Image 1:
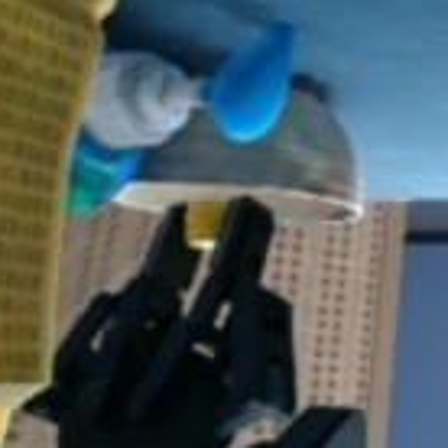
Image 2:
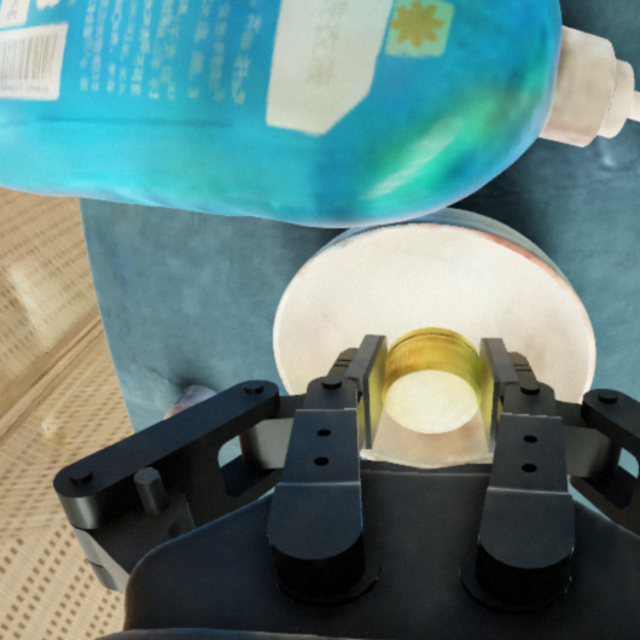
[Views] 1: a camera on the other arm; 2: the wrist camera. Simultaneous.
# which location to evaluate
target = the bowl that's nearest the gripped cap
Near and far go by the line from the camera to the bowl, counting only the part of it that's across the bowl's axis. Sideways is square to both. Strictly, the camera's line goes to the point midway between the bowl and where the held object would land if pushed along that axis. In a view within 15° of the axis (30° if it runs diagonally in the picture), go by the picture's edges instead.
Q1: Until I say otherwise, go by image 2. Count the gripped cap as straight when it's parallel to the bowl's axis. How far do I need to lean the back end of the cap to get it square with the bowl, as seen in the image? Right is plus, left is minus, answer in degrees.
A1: -4°
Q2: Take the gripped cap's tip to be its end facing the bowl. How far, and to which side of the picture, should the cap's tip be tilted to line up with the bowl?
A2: 4° to the right
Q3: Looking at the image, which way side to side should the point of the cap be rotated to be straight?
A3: Right
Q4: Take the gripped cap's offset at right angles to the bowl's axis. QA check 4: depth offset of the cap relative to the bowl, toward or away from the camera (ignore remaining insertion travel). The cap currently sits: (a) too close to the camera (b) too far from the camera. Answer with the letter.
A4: a
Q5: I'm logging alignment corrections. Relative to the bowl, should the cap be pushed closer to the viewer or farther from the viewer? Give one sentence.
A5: It should be pushed farther from the viewer.
